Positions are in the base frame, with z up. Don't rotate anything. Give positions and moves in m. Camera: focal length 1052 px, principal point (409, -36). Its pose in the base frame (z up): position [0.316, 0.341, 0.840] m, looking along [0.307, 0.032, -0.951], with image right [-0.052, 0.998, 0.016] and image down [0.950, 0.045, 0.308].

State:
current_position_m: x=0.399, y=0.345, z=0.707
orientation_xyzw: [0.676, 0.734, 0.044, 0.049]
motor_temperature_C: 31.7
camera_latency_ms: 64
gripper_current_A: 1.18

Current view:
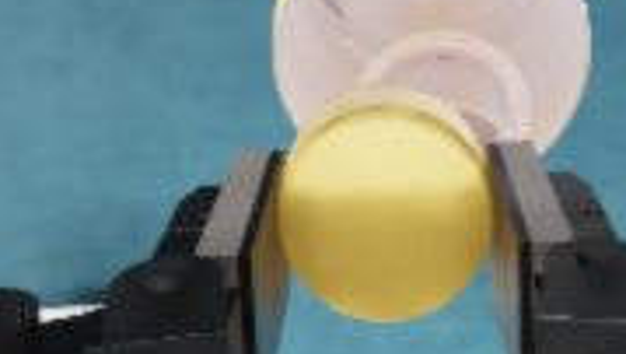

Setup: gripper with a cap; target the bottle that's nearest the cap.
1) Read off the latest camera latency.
64 ms
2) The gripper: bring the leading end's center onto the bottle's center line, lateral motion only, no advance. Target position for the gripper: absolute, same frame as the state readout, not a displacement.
x=0.401, y=0.355, z=0.707
